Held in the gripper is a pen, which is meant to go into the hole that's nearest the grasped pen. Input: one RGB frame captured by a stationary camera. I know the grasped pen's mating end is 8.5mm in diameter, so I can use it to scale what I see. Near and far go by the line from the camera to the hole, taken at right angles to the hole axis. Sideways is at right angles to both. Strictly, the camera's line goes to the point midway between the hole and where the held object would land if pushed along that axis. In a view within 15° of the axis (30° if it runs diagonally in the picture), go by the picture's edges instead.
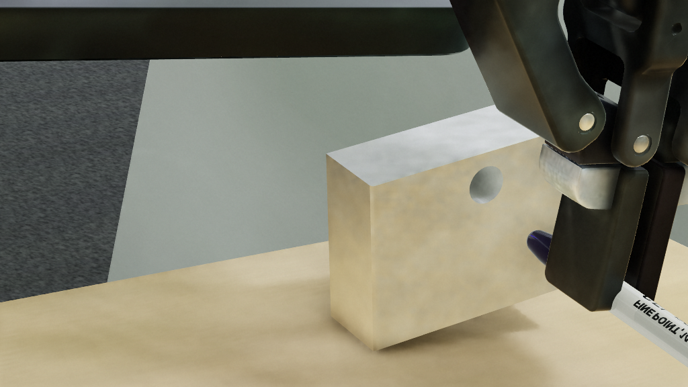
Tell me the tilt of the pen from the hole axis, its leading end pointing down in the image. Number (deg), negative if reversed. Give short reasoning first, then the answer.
Leading end at [533, 238]
50 mm back along its center line: [651, 322]
If it were straight, that would be at [653, 321]
The difference has a component of 1.6 px down in the image
At about 4.18 px/mm, that's 1.6 / 4.18 = 0.4 mm
Its back end leans asin(0.4 / 50) = 0° that way
=> 0

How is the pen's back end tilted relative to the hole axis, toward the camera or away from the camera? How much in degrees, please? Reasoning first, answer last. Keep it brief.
If it were straight, the pen would be seen about 44° from end-on
It's seen about 44° from end-on
Its back end leans 44 - 44 = 0°
=> 0°

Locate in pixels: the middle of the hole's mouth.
[486, 184]

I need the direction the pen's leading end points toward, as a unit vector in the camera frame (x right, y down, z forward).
[-0.51, -0.39, 0.77]

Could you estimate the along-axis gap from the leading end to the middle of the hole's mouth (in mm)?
23.6 mm

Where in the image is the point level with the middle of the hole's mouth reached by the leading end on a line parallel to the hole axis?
[481, 202]

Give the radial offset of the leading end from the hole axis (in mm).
4.9 mm
